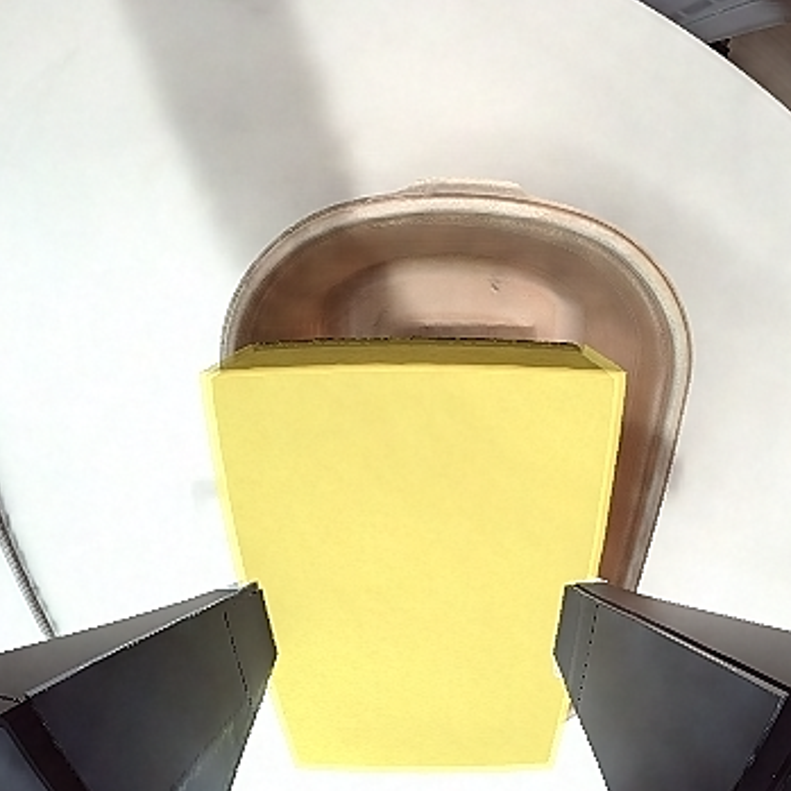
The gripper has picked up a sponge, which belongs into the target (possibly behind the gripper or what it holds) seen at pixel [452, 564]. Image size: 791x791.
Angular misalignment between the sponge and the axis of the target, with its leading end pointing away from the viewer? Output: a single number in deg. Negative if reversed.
4.2
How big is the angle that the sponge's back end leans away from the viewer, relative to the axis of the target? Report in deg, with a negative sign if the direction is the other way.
-4.2
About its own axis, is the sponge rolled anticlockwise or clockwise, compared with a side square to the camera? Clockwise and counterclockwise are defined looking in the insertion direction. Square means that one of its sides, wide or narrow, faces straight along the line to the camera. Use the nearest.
anticlockwise
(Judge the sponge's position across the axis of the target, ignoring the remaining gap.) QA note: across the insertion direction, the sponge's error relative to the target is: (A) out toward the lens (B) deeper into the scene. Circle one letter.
A
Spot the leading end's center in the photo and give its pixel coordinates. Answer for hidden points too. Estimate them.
(421, 545)
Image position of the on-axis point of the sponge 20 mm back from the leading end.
(419, 594)
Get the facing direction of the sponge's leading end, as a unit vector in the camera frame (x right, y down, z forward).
[-0.04, -0.45, 0.89]
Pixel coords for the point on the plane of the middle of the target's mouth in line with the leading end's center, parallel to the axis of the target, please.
(422, 528)
